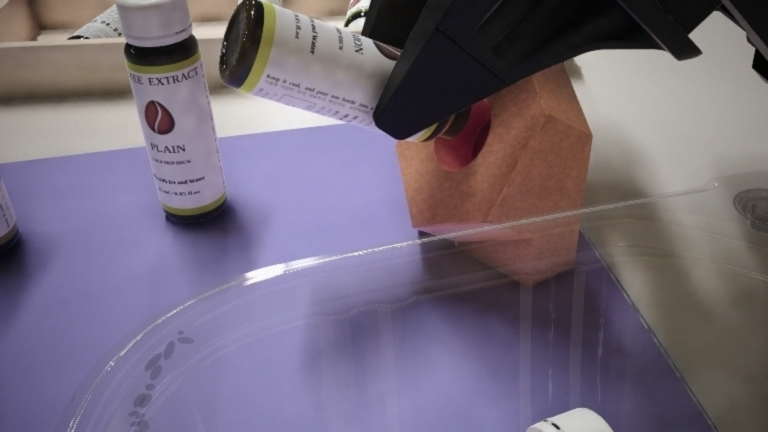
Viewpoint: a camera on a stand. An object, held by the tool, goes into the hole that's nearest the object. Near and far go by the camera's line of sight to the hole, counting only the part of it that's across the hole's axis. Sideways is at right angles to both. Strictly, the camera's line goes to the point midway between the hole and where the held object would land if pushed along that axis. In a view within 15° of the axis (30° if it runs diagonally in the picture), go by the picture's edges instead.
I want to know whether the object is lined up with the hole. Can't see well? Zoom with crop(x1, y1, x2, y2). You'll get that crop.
crop(190, 0, 600, 410)
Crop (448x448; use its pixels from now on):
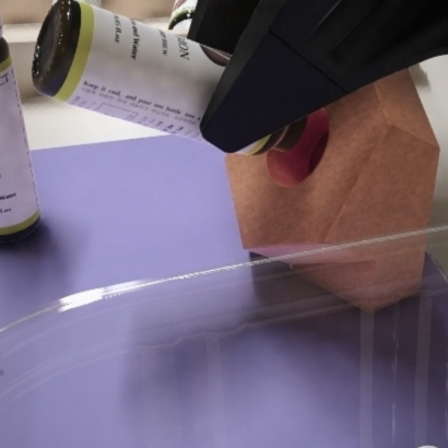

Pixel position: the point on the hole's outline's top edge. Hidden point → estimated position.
(315, 101)

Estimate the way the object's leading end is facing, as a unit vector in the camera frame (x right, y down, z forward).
[0.86, 0.20, 0.47]

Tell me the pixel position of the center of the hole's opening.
(296, 143)

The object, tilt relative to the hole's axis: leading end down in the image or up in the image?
up

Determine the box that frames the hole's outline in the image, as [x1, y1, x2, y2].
[266, 100, 329, 186]

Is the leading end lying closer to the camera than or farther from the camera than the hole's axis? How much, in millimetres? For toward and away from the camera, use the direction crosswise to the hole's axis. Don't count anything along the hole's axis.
1.4 mm closer

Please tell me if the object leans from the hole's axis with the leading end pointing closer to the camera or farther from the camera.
closer

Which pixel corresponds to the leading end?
(290, 123)

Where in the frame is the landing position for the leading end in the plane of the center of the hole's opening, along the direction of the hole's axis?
(306, 130)
